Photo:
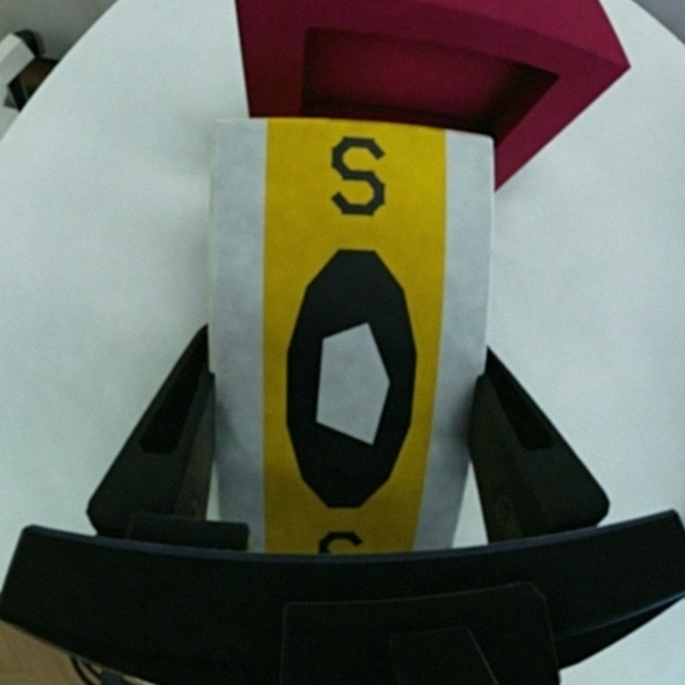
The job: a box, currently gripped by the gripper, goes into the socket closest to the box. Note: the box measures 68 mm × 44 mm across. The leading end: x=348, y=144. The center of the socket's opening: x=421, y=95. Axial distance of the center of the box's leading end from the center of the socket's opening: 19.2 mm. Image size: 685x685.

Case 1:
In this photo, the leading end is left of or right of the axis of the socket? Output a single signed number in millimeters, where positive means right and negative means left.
-22.3
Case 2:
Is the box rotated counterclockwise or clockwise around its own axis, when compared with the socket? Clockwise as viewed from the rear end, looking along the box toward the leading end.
counterclockwise
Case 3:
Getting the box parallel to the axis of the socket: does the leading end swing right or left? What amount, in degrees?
left, 3°
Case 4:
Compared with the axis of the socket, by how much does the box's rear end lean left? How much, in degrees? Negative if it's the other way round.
+3
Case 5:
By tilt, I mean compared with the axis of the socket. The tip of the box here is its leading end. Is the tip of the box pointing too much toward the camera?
Yes
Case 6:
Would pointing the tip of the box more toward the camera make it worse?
Yes
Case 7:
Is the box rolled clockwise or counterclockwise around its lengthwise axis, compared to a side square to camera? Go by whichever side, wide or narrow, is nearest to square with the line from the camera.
clockwise
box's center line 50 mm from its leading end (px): x=344, y=319
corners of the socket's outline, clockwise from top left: x=305, y=26, x=561, y=75, x=494, y=150, x=299, y=126
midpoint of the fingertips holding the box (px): x=342, y=336
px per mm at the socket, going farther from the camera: 2.0
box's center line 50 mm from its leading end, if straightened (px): x=349, y=319
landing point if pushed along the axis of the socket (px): x=347, y=93
